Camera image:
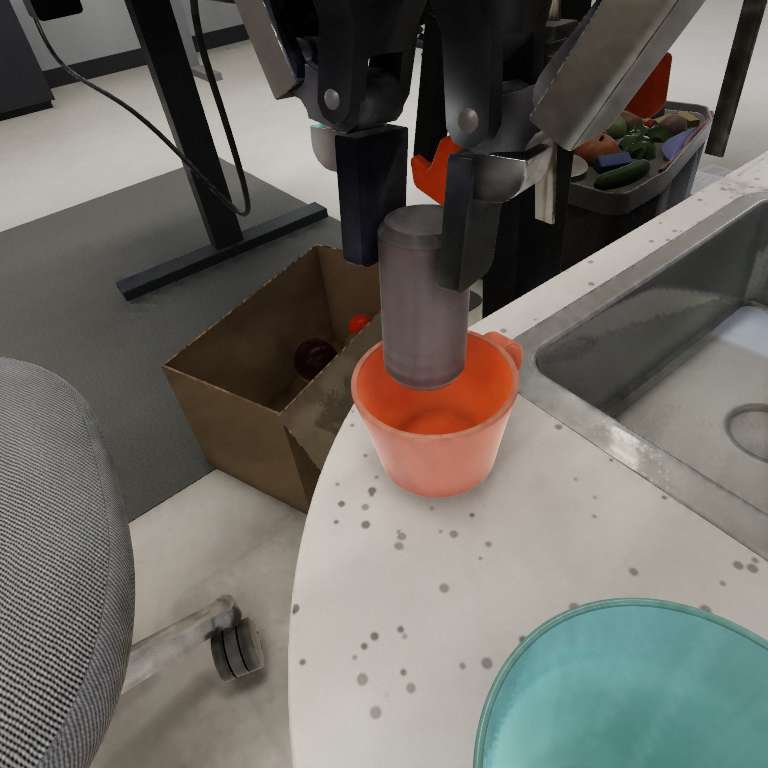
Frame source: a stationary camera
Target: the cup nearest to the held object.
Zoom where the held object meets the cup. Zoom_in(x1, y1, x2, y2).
zoom_in(280, 160, 630, 510)
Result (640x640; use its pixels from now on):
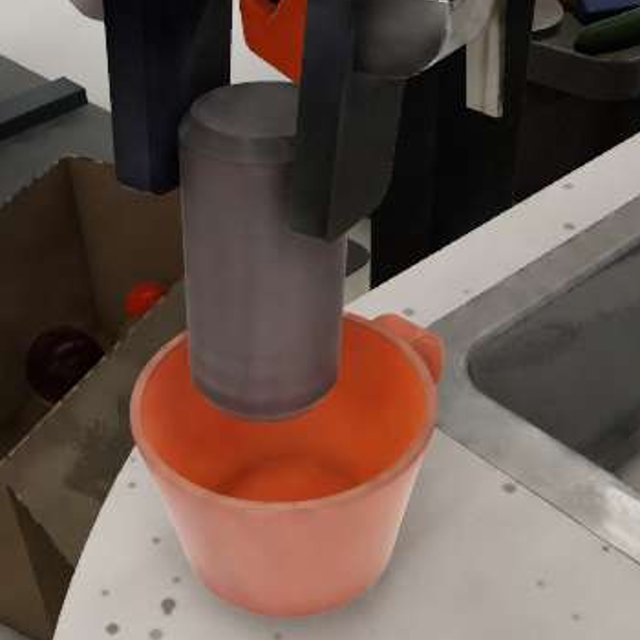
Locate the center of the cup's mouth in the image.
(280, 395)
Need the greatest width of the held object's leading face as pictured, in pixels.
132 px
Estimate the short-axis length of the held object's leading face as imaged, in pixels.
79 px
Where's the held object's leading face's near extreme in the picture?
(266, 425)
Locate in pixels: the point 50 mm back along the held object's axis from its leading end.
(265, 130)
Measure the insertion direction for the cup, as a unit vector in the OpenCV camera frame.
[0.10, 0.73, 0.68]
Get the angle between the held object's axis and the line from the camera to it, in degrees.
53°
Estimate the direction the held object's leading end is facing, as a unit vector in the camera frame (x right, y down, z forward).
[0.04, 0.79, 0.62]
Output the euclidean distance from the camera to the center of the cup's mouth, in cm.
19.4 cm
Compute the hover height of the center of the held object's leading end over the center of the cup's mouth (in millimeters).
3 mm
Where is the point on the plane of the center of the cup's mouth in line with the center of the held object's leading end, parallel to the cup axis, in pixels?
(264, 394)
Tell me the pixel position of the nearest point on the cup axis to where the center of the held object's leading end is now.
(280, 384)
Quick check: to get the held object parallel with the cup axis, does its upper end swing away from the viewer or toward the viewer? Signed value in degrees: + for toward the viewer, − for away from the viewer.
5
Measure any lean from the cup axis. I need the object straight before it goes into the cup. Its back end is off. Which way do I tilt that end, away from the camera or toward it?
Toward the camera.
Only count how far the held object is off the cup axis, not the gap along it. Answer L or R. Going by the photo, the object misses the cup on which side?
L
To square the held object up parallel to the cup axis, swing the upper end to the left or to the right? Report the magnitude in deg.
left, 3°
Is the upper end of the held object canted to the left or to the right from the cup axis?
right
